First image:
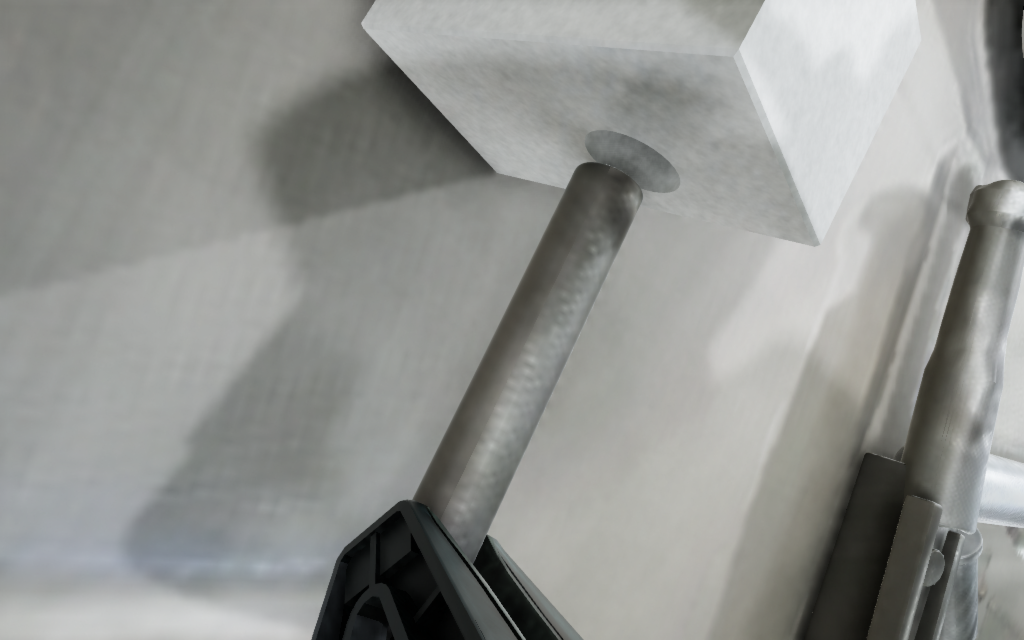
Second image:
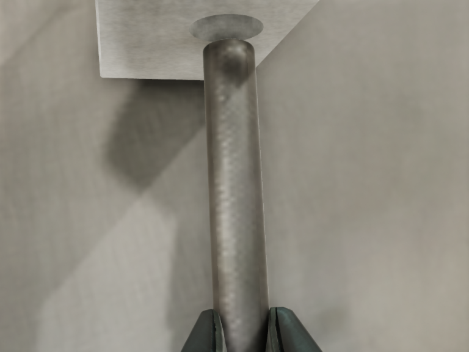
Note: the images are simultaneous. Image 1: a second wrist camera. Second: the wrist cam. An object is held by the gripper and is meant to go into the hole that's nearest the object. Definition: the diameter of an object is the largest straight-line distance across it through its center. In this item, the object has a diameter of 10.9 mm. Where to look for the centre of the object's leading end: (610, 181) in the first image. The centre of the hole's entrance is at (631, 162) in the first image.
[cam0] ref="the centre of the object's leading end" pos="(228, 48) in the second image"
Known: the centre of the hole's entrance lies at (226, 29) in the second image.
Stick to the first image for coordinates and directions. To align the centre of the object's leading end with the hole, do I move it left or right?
right
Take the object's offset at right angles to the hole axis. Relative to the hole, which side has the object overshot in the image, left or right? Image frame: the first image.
Left
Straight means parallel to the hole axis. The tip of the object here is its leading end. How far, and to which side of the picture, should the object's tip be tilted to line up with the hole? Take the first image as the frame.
3° to the right
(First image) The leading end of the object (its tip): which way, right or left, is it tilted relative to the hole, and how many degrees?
Left, 3°
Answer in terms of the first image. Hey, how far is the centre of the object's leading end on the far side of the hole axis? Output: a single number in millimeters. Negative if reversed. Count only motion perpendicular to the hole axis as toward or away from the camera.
2
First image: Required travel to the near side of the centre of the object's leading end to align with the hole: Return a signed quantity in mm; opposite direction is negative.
2
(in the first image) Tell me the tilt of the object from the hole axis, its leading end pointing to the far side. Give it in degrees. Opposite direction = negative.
4
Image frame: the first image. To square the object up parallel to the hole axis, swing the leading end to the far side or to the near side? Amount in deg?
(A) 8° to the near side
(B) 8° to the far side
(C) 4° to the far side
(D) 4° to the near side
D
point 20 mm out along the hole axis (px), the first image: (566, 280)
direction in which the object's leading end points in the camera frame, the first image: [0.43, -0.88, 0.22]
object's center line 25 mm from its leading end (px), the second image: (234, 164)
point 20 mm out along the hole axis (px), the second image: (230, 125)
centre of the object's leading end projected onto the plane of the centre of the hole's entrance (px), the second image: (227, 33)
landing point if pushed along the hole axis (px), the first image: (620, 163)
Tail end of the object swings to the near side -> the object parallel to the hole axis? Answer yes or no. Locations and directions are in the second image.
no
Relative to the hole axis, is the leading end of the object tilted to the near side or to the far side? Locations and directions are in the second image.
far side
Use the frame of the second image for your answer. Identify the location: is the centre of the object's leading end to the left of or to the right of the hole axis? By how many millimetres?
0 mm
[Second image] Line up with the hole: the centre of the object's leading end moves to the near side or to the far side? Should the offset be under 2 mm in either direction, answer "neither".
near side
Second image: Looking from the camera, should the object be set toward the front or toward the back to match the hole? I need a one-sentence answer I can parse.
It should be set toward the front.
